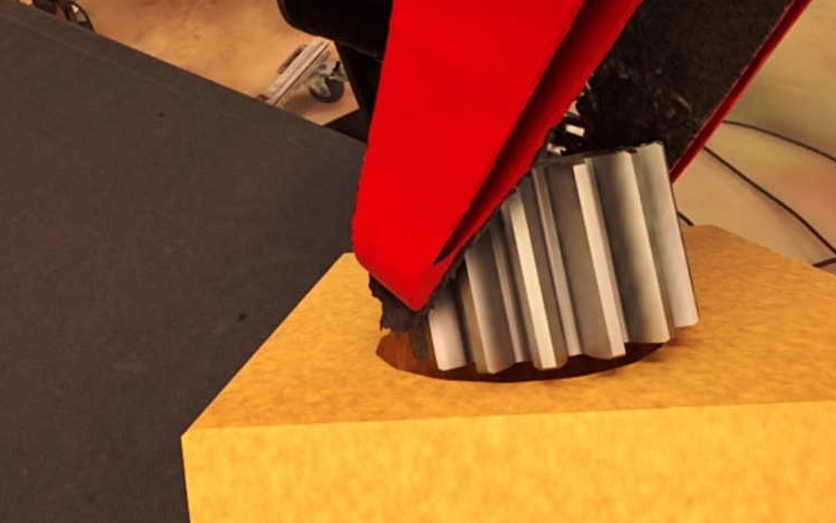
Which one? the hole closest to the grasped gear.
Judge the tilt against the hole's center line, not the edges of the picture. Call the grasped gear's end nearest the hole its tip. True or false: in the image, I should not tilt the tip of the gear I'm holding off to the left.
False
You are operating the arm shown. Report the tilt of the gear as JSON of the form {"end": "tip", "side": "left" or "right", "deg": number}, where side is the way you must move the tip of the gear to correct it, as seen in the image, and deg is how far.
{"end": "tip", "side": "left", "deg": 5.8}
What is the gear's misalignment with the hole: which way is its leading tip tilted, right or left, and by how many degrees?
Right, 5.8 degrees
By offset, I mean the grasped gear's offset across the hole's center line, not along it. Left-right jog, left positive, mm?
6 mm
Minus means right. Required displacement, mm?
6 mm
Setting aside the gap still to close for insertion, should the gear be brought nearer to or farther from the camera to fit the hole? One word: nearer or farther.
farther
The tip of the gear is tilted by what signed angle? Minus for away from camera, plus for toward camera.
+1.8°
